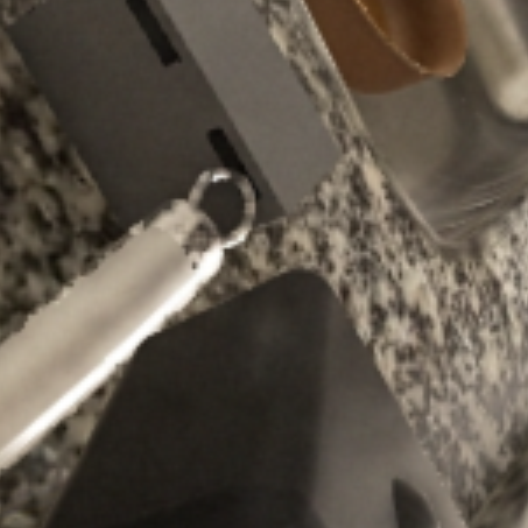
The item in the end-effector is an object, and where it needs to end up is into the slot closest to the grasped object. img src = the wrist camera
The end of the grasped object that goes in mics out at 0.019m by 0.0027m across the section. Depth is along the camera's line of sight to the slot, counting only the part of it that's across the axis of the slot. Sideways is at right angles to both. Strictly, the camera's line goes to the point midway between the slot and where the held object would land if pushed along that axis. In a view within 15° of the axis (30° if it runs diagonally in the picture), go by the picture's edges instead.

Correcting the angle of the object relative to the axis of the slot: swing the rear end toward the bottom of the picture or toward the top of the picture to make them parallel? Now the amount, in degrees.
0°
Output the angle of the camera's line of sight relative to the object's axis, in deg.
44°
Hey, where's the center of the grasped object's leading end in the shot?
(248, 182)
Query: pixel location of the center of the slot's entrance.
(233, 165)
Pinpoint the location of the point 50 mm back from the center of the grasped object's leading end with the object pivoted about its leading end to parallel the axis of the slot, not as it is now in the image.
(144, 277)
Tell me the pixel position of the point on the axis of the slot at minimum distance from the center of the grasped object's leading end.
(233, 166)
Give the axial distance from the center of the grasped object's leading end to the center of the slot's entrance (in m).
0.0002 m
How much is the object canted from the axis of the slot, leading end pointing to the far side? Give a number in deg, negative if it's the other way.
-8
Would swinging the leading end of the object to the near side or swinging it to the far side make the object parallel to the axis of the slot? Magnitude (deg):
Far side, 8°
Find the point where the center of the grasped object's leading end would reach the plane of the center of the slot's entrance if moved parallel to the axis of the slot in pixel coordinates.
(248, 182)
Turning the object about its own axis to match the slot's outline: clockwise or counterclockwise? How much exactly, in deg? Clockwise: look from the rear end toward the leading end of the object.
Counterclockwise, 2°
